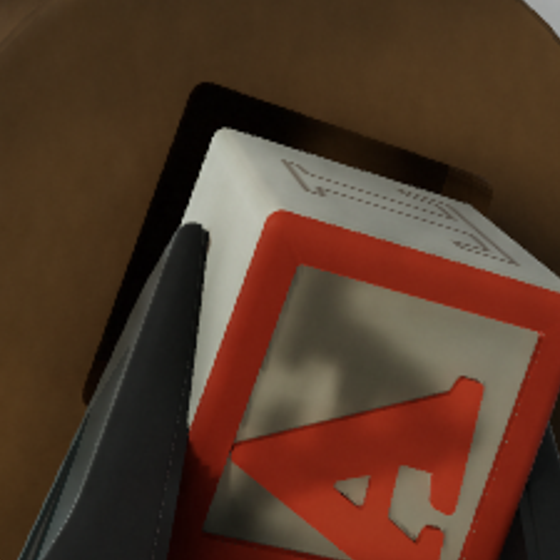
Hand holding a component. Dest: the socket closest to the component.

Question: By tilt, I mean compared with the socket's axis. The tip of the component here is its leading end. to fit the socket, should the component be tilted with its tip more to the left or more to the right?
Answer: right
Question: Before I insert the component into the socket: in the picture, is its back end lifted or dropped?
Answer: Dropped
